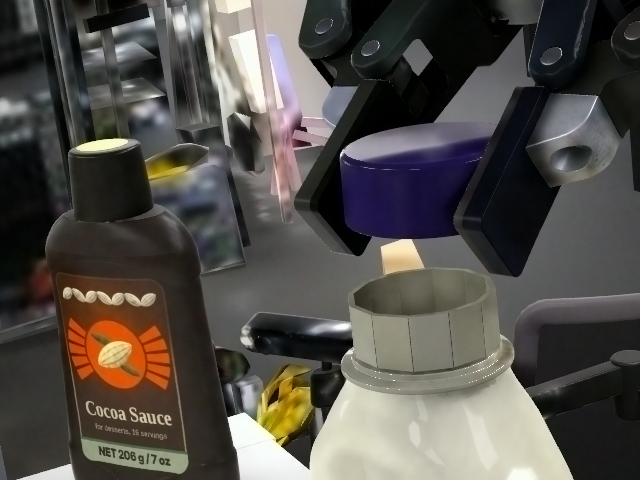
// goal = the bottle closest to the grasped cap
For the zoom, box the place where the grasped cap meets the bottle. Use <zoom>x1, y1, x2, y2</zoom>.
<zoom>280, 70, 640, 430</zoom>
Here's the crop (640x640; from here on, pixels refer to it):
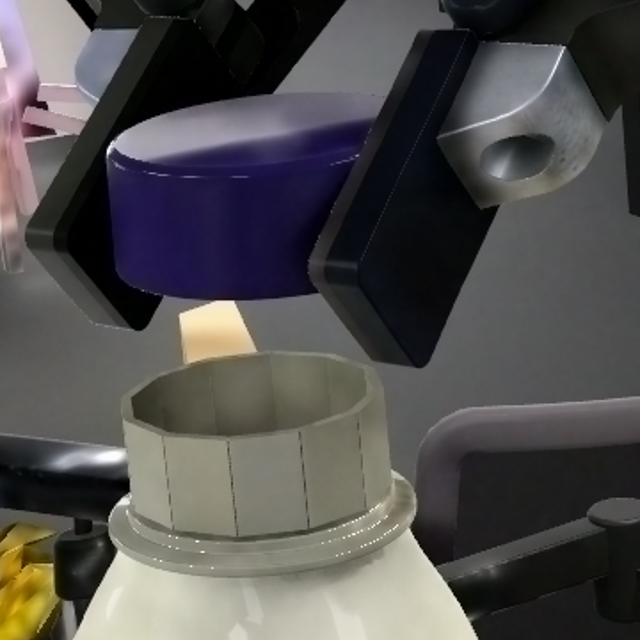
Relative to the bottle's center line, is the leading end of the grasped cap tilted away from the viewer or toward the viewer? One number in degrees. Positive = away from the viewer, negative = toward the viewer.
0
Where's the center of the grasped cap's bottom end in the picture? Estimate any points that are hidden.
(273,255)
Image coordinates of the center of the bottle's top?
(251,392)
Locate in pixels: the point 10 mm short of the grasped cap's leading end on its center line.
(265,180)
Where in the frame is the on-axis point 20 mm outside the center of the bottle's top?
(235,248)
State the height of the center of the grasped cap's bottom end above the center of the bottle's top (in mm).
19.1
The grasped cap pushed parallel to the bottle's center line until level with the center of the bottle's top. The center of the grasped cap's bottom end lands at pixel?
(287,394)
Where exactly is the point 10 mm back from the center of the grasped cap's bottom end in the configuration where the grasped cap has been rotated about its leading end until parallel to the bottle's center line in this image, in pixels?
(266,180)
